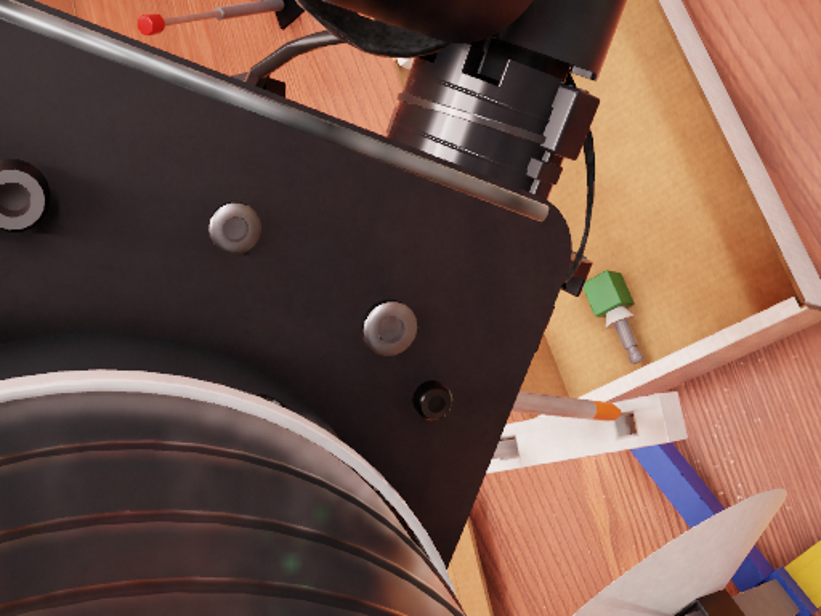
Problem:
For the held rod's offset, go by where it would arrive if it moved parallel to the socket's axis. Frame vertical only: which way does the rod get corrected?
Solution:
Toward the bottom

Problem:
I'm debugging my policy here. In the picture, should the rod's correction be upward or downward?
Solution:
Downward

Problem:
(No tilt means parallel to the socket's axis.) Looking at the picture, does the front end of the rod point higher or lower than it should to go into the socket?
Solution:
lower

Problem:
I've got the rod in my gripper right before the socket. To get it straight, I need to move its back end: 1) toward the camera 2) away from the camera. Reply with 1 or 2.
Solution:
1

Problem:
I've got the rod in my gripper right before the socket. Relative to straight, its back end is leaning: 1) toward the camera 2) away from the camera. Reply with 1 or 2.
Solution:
2

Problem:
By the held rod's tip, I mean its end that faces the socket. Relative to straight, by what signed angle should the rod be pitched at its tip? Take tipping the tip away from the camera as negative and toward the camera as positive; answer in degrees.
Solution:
-8°
